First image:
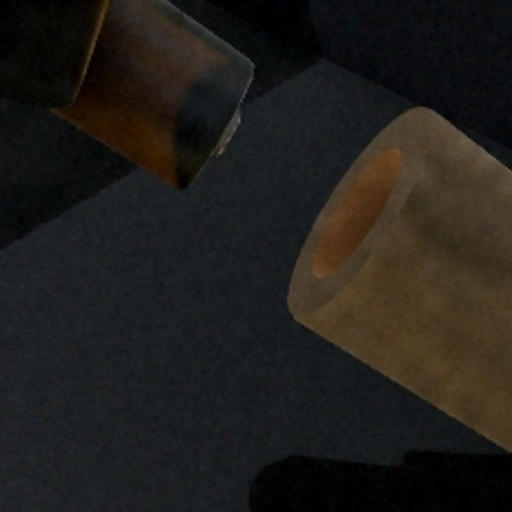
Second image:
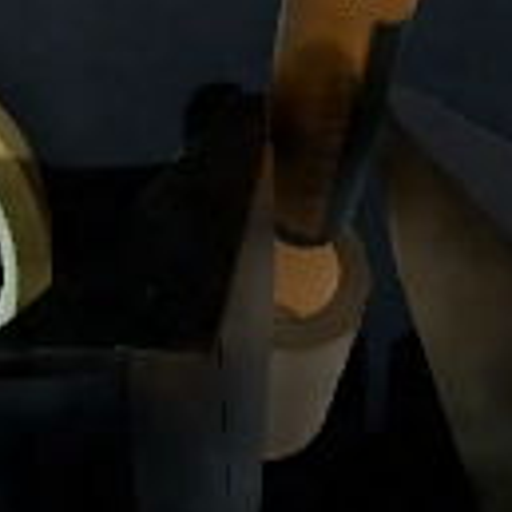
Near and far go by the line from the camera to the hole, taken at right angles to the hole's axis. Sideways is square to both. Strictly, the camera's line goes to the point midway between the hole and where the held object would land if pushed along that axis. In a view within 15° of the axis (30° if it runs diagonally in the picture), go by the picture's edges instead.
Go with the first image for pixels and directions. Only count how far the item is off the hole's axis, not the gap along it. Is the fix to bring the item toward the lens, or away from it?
Toward the lens, 1.5 mm.
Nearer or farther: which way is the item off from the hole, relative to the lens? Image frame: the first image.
Farther
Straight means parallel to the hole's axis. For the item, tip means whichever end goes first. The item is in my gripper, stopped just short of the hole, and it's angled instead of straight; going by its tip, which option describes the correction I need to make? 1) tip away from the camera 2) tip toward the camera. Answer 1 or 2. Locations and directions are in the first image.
1
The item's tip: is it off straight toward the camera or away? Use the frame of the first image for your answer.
Toward, by 2°.
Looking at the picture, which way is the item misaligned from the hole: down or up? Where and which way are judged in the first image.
Down
